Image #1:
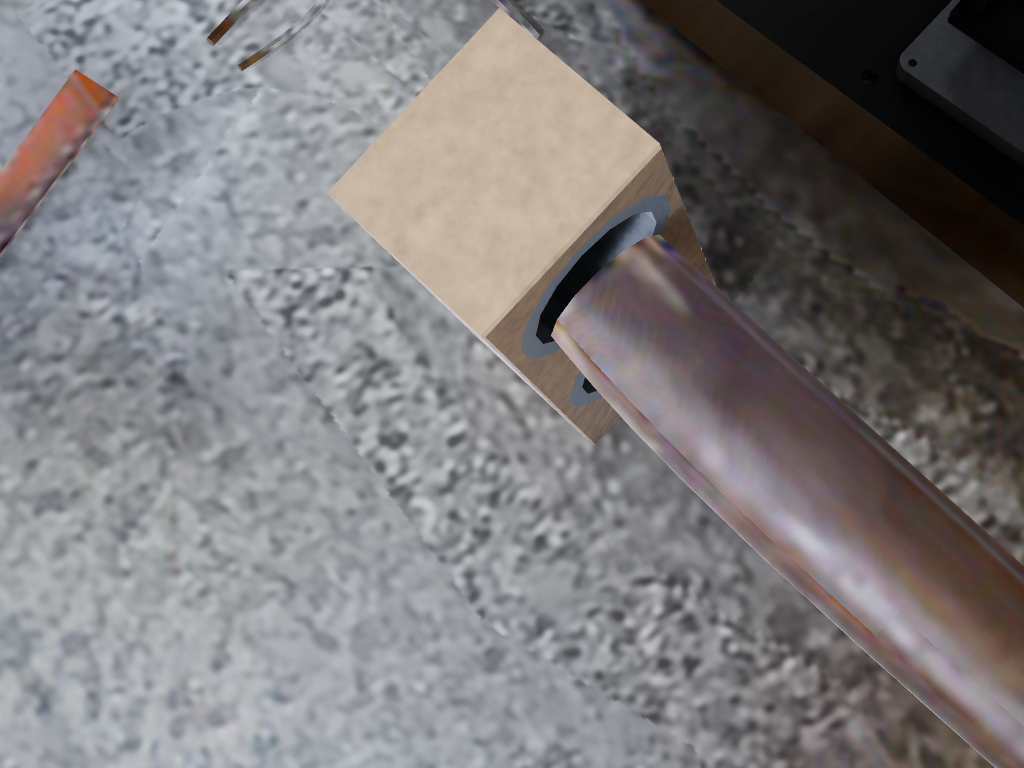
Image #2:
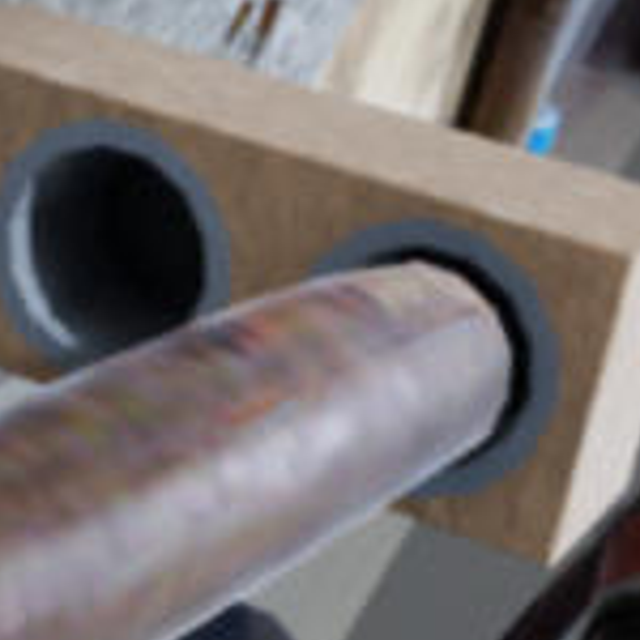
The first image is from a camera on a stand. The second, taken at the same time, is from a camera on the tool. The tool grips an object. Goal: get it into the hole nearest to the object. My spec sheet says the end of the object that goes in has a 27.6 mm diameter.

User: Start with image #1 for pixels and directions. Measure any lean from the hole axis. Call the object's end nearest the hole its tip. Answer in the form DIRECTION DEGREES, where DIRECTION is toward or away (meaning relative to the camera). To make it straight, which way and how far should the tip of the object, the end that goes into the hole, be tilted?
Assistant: away 3
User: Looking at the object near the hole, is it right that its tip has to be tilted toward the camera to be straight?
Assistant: No
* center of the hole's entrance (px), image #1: (596, 278)
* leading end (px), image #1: (605, 287)
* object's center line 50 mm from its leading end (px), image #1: (817, 494)
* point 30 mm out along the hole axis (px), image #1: (725, 393)
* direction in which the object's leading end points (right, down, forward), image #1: [-0.68, -0.69, 0.24]
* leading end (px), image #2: (415, 363)
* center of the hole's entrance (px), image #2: (420, 360)
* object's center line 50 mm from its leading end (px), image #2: (238, 447)
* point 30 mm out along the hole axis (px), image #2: (331, 420)
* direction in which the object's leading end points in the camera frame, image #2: [0.45, -0.20, 0.87]
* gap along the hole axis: 2.3 mm
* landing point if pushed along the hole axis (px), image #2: (421, 359)
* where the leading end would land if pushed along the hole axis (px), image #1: (596, 279)
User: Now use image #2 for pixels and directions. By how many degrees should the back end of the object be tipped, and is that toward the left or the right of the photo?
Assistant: 2°, toward the right.
